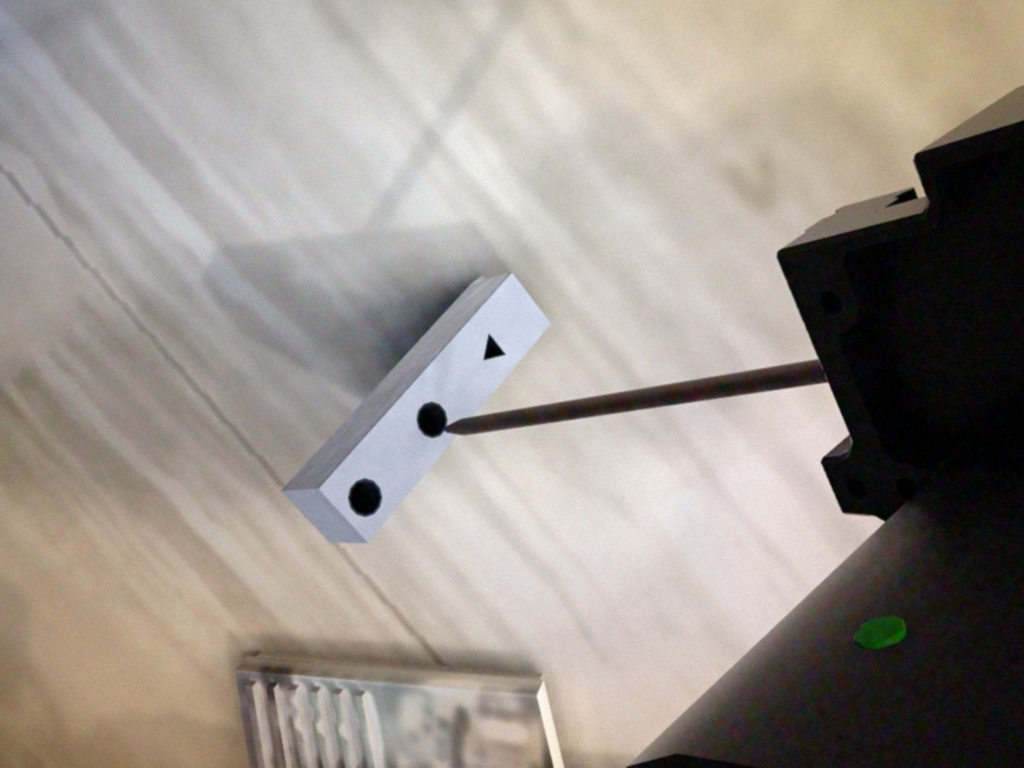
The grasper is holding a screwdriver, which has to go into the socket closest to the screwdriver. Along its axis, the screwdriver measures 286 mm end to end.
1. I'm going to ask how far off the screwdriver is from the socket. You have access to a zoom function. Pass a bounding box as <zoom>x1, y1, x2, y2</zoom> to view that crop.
<zoom>380, 370, 500, 490</zoom>
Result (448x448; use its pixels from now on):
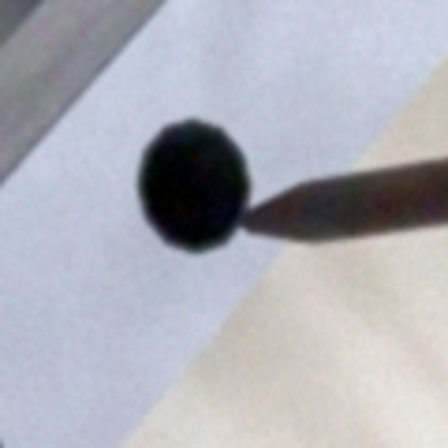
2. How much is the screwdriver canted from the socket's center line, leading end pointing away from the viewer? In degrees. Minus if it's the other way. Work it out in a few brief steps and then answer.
If it were straight, the screwdriver would be seen about 33° from end-on
It's seen about 36° from end-on
Its rear end leans 36 - 33 = 3° away from the viewer, so its leading end points toward the viewer
So: -3
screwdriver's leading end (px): [244, 223]
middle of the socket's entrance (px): [194, 186]
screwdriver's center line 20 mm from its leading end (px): [403, 198]
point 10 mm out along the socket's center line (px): [264, 175]
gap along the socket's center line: 6.5 mm
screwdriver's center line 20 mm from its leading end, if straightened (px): [392, 203]
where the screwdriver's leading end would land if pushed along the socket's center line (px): [199, 229]
